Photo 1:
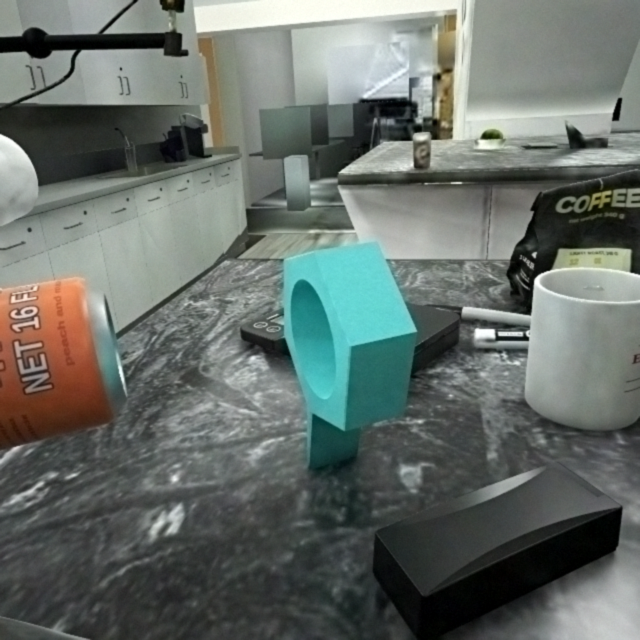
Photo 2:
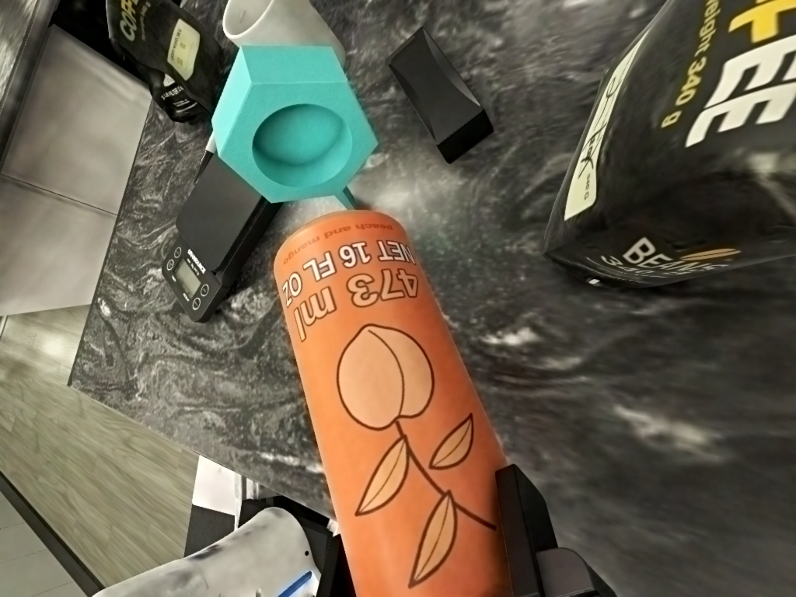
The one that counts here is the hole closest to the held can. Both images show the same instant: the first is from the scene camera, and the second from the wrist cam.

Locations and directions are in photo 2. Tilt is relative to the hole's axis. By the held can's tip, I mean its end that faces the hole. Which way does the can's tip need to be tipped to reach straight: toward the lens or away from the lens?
Away from the lens, by 2°.

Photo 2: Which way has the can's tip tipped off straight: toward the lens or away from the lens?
Toward the lens, by 2°.

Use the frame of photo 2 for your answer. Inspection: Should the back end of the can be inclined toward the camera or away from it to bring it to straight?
The back end should be inclined 2° toward the camera.

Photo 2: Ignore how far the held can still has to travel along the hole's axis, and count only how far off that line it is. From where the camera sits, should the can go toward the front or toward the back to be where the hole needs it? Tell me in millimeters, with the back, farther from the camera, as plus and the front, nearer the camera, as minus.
+26.9 mm

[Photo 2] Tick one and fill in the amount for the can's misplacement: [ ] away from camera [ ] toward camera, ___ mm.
Toward camera, 26.9 mm

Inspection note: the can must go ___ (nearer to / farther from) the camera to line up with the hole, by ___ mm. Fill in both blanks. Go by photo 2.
Farther from, 26.9 mm
